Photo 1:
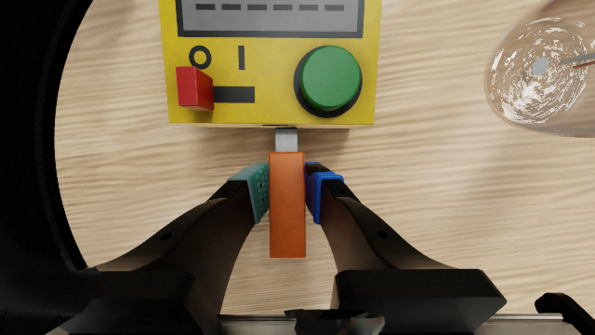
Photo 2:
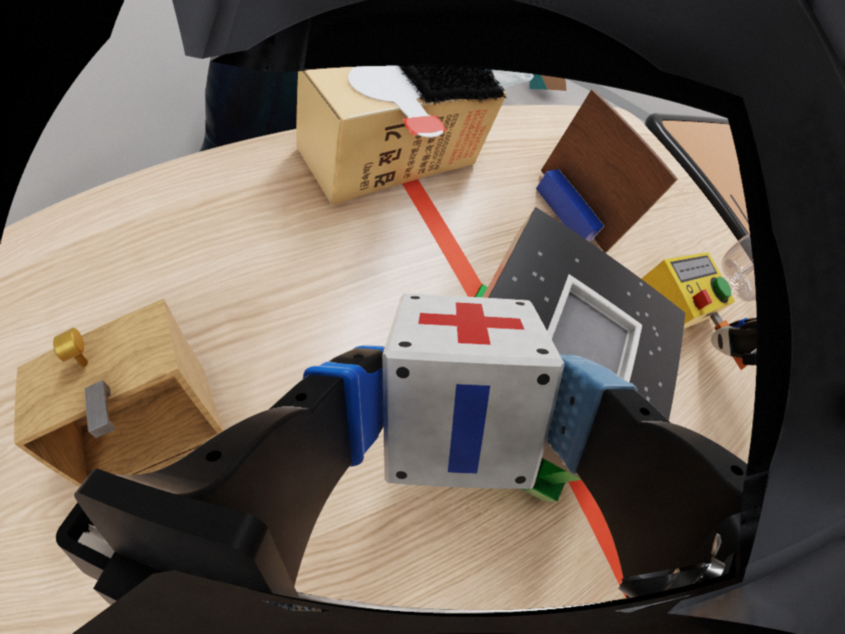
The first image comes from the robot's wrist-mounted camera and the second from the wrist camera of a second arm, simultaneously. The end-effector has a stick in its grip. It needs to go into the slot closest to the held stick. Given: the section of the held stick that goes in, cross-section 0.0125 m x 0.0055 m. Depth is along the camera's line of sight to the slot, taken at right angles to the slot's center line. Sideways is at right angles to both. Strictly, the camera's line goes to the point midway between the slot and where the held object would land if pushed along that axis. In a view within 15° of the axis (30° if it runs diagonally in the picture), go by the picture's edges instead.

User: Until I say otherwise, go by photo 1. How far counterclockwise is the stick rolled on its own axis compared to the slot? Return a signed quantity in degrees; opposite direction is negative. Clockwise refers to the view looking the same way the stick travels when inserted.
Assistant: +1
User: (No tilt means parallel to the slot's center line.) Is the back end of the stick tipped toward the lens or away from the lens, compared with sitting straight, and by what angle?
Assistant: Toward the lens, 10°
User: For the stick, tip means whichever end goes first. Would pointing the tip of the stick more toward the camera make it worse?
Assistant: No
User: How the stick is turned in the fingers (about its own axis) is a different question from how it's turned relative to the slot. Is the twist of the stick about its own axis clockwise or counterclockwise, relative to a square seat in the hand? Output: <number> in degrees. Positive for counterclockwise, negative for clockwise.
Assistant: 0
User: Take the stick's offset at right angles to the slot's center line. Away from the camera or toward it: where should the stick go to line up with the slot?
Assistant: Away from it
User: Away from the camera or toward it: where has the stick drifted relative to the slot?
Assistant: Toward it
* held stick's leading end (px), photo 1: (286, 127)
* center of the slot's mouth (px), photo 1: (274, 125)
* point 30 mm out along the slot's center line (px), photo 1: (275, 176)
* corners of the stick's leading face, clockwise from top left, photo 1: (274, 126), (297, 126), (297, 128), (276, 128)
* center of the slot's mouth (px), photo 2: (708, 314)
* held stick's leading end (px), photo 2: (713, 313)
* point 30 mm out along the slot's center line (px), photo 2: (719, 338)
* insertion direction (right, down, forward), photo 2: [-0.30, -0.88, 0.36]
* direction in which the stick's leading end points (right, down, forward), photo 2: [-0.36, -0.79, 0.49]
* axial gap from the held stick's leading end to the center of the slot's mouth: 1.4 mm
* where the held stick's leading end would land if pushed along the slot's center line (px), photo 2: (712, 312)
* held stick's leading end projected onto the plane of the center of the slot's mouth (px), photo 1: (286, 125)
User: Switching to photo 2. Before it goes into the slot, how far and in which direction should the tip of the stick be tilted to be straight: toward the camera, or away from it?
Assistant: 4° toward the camera
